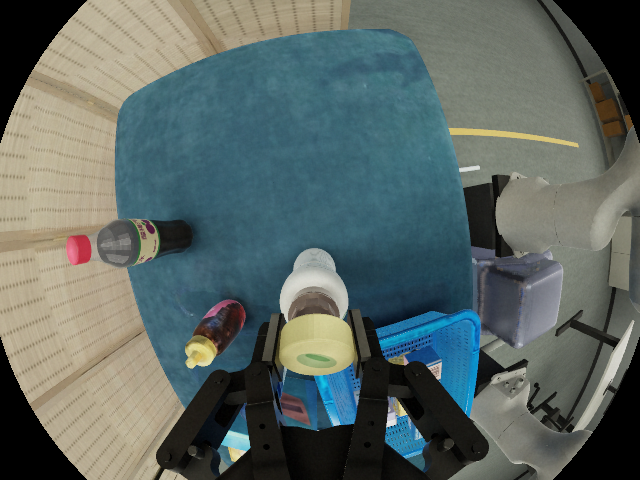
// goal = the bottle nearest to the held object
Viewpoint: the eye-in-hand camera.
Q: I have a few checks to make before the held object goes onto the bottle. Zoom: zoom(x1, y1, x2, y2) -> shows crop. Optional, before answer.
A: zoom(240, 230, 400, 390)
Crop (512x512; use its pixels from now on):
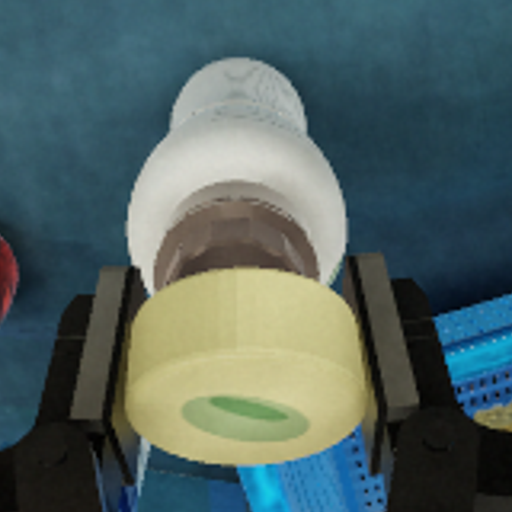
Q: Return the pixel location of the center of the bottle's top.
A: [236, 305]
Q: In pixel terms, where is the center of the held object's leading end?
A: [244, 333]
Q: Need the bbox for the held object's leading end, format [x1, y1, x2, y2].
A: [132, 263, 355, 388]
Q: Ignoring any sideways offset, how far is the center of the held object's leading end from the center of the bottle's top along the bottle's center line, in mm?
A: 36.5 mm
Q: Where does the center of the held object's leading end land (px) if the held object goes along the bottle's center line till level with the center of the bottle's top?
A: [243, 259]
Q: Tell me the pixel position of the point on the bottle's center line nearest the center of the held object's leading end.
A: [235, 388]
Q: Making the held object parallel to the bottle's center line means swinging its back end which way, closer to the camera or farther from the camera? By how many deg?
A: 27.3° closer
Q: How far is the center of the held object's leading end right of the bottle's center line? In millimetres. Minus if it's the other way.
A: 1.6
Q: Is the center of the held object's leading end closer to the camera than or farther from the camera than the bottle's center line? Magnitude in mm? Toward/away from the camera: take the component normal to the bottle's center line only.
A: 11.9 mm closer
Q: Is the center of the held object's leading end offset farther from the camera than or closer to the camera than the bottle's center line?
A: closer
